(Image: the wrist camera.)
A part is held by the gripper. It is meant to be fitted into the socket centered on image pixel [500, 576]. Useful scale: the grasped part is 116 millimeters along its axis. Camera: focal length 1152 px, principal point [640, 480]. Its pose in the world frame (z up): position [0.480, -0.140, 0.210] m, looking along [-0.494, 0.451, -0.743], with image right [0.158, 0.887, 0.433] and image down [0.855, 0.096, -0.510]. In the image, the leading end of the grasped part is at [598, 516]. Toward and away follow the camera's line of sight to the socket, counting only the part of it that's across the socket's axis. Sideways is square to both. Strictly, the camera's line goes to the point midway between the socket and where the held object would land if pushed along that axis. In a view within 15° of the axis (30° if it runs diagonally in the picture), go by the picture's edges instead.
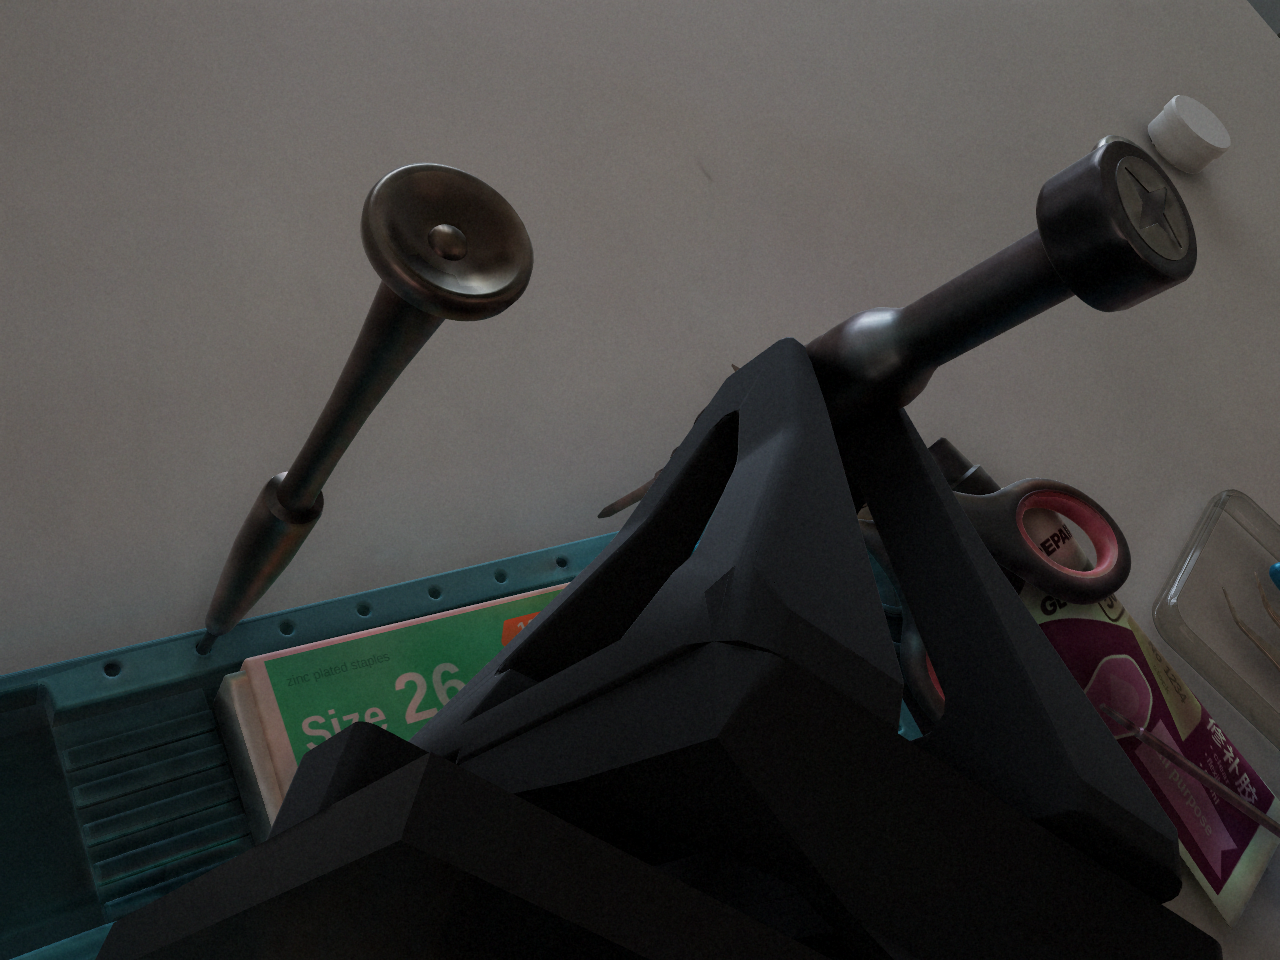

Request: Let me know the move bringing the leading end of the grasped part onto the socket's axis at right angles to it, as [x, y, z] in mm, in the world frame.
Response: [-2.3, -8.1, 0.0]
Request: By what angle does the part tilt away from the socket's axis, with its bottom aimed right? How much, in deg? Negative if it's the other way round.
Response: -13
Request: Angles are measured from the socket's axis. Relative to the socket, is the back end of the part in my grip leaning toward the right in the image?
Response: Yes
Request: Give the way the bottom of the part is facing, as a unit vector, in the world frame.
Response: [-0.19, -0.12, -0.97]
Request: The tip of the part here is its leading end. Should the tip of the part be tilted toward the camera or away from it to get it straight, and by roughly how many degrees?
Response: Toward the camera, 4°
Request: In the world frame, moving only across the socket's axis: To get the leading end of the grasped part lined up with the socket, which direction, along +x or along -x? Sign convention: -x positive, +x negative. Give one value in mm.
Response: +2
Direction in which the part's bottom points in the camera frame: [-0.56, 0.32, 0.76]
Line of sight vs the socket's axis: 34°
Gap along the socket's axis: 31 mm
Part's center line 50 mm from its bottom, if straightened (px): [729, 360]
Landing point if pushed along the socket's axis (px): [538, 588]
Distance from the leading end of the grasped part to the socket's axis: 8 mm
